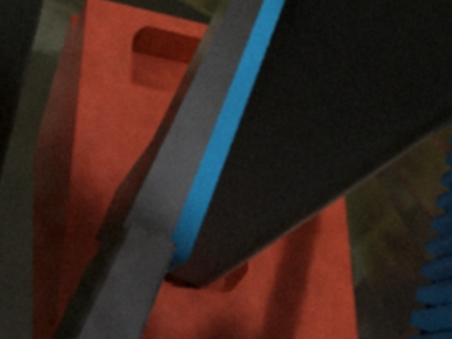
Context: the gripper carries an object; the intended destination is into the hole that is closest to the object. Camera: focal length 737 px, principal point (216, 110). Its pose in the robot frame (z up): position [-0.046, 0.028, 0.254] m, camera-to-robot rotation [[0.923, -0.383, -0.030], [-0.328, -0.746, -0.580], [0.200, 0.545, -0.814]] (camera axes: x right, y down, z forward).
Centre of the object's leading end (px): (171, 233)
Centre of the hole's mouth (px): (186, 248)
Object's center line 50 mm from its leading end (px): (239, 168)
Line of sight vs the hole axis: 27°
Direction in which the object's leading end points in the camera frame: [-0.37, 0.44, 0.82]
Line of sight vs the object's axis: 26°
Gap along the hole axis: 6.8 mm
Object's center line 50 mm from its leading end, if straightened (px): (245, 168)
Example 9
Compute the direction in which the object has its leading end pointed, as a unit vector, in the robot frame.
[-0.53, -0.68, -0.50]
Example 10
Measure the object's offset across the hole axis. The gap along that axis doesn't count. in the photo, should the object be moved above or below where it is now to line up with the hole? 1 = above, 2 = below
2
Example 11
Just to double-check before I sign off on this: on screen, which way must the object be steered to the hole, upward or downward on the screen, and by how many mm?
Downward, 1.5 mm
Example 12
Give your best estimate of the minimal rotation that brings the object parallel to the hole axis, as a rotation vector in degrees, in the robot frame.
[0, 1, -1]
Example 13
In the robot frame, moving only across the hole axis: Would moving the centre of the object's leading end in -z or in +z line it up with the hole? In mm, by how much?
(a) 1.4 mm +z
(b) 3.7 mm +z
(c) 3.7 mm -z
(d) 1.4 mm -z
a
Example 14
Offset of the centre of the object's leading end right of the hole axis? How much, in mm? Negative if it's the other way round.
-7.2
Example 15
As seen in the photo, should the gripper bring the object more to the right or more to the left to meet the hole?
It should bring it more to the right.
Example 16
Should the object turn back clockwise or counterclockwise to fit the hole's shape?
counterclockwise
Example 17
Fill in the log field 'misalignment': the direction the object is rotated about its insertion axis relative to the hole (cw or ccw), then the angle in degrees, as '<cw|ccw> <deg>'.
cw 18
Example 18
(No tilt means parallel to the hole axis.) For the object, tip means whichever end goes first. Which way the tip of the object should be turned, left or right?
It should be turned to the left.
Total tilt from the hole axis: 2°
